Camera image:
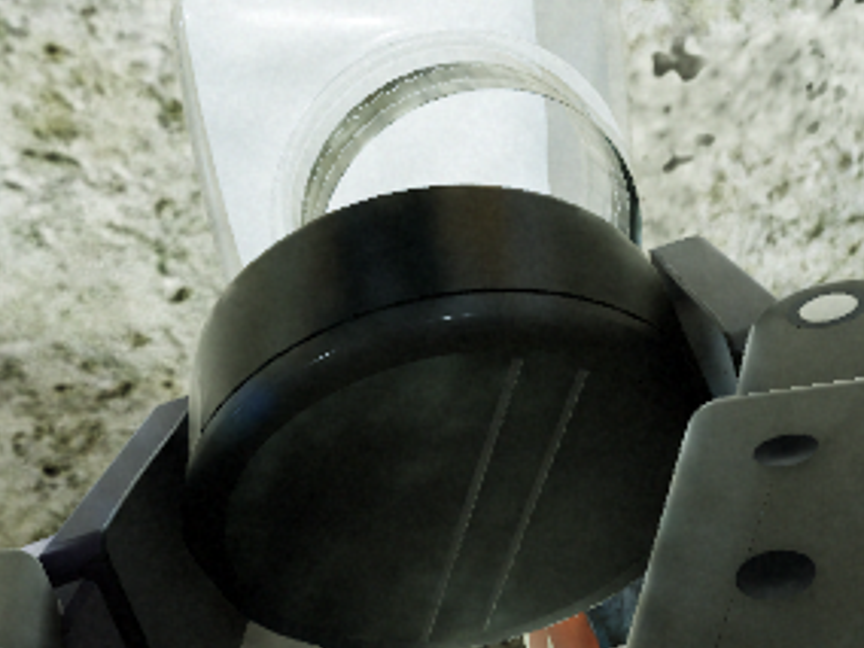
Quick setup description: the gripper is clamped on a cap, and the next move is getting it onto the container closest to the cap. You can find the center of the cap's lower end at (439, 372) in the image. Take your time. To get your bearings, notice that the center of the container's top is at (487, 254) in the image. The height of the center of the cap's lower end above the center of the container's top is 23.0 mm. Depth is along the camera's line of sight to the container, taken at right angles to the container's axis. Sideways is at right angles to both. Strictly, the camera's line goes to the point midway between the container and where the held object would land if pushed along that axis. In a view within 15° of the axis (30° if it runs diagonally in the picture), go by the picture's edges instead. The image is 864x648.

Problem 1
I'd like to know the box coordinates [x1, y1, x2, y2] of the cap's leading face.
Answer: [191, 180, 667, 519]
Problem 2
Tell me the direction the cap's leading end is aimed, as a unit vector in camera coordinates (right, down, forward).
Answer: [-0.18, -0.62, 0.76]
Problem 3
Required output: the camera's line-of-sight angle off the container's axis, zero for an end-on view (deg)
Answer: 26
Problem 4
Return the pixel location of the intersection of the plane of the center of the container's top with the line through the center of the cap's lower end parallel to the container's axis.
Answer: (402, 293)
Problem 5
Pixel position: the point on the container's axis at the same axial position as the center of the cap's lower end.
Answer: (538, 325)
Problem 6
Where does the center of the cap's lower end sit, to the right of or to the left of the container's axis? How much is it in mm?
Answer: 12.6 mm left
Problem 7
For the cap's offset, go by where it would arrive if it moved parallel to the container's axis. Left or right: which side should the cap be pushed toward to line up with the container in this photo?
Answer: right
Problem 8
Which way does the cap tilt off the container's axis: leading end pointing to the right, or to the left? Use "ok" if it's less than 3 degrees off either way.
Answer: right
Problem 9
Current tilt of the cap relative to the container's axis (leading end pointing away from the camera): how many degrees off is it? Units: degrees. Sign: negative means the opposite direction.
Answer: -15
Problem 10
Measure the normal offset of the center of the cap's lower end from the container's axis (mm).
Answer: 12.6
